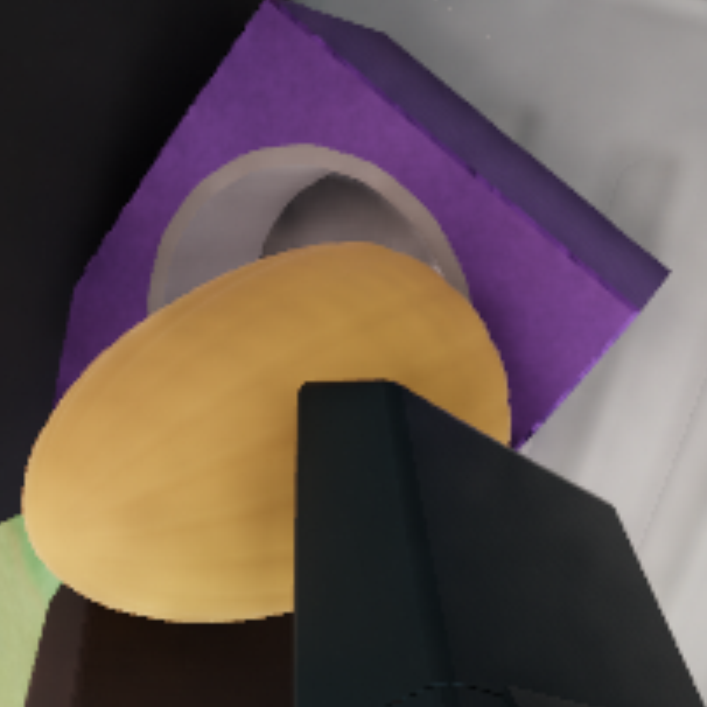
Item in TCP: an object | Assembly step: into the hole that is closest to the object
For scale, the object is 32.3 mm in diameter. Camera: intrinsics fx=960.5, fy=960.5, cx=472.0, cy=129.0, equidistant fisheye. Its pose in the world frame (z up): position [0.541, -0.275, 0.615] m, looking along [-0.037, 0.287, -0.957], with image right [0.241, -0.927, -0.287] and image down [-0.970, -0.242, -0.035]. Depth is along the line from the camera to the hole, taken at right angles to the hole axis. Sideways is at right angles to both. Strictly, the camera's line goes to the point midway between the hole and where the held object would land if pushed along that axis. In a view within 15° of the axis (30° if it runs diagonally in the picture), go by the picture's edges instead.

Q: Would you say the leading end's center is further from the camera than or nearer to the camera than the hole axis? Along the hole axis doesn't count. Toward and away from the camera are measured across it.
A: Nearer
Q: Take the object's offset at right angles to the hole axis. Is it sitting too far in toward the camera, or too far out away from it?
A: Too far in toward the camera
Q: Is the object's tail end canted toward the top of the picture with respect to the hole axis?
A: Yes
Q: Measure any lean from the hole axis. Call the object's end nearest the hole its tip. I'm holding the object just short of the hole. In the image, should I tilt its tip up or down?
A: Up
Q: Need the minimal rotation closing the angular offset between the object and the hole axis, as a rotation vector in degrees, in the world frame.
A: [4, 0, 0]
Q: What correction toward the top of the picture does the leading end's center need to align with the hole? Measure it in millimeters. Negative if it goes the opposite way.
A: 9.5
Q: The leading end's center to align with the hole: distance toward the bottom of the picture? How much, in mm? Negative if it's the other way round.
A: -9.5
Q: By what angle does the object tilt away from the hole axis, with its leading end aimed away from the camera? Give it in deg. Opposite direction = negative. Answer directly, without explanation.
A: -4
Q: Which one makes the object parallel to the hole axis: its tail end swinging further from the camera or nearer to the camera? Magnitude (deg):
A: Nearer, 4°
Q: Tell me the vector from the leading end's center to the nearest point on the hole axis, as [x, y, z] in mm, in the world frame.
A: [3.6, 10.3, 0.0]
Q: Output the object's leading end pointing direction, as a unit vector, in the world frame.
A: [0.01, -0.08, -1.00]
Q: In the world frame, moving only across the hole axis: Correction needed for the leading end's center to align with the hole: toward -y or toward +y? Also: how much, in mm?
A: +y, 10.3 mm
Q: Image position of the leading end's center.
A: [358, 401]
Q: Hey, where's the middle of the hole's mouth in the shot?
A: [297, 329]
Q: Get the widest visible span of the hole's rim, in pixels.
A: 325 px
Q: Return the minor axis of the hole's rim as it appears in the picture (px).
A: 283 px
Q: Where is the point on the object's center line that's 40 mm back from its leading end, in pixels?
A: [77, 517]
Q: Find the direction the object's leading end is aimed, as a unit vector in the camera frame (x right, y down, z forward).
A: [0.36, 0.05, 0.93]
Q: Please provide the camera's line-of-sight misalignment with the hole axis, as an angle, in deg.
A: 29°
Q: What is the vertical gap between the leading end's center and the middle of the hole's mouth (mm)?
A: 4.8 mm
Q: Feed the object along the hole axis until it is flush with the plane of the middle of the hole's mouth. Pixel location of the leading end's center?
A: [376, 391]
